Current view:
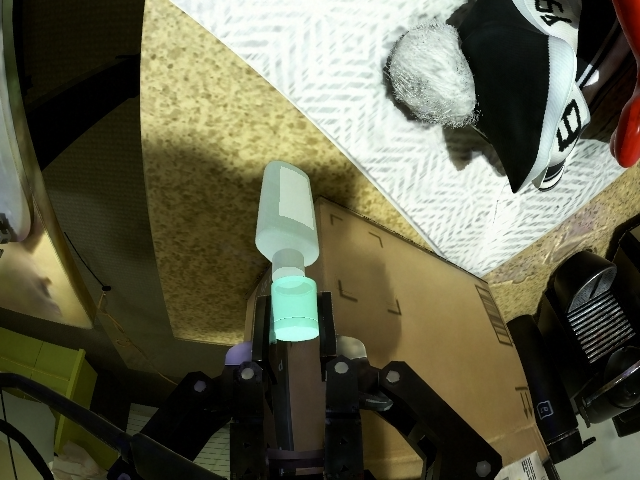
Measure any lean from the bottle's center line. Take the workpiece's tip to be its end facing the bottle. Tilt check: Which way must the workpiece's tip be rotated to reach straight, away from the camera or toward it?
The tip must be rotated 13° away from the camera.

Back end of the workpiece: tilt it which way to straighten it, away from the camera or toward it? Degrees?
Toward the camera, 13°

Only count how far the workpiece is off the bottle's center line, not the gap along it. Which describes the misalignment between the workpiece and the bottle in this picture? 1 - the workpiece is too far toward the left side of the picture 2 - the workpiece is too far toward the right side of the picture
2

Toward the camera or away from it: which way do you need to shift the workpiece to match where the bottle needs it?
Away

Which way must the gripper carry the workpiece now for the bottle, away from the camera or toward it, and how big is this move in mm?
Away from the camera, 3.5 mm.
